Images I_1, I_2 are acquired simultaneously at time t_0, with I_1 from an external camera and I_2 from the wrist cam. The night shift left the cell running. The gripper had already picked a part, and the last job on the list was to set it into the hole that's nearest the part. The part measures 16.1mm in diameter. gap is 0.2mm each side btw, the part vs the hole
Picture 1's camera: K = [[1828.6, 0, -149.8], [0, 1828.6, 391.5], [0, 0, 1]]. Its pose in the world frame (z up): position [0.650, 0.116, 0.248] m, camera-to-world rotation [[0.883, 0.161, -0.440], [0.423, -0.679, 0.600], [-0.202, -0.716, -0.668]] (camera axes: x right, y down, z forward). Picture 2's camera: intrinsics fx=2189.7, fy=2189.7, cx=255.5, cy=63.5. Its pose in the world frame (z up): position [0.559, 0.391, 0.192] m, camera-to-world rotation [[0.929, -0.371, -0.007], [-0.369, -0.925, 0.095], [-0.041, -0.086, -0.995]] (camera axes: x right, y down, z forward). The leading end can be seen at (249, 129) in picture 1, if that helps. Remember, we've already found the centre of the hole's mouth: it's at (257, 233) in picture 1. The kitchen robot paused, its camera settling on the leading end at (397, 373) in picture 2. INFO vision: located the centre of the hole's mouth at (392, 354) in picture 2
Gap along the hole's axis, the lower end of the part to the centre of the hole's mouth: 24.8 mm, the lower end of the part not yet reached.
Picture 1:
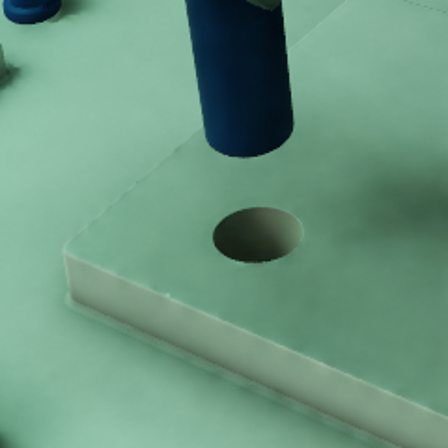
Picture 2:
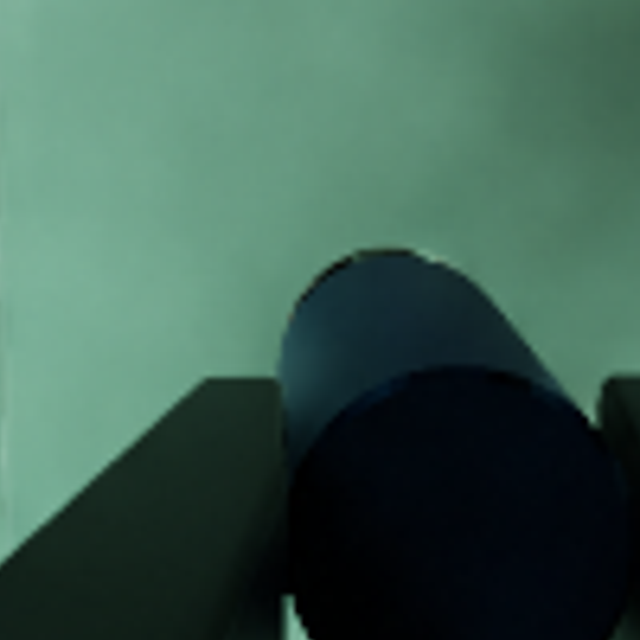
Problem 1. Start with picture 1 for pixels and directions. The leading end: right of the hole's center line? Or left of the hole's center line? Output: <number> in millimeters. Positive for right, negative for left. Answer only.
0

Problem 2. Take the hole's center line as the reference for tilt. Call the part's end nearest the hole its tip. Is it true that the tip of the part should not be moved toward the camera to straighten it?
No

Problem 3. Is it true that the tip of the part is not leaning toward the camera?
Yes

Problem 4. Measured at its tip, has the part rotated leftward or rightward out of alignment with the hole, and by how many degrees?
Rightward, 2°

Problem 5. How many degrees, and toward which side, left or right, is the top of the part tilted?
2 degrees, left
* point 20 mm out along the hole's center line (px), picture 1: (252, 150)
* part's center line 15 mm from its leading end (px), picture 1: (241, 66)
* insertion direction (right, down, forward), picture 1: [0.20, 0.72, 0.67]
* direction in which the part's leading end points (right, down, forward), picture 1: [0.25, 0.64, 0.73]
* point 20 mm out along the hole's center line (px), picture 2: (398, 368)
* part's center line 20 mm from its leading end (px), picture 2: (417, 427)
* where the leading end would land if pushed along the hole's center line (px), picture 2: (389, 356)
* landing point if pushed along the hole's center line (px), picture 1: (256, 233)
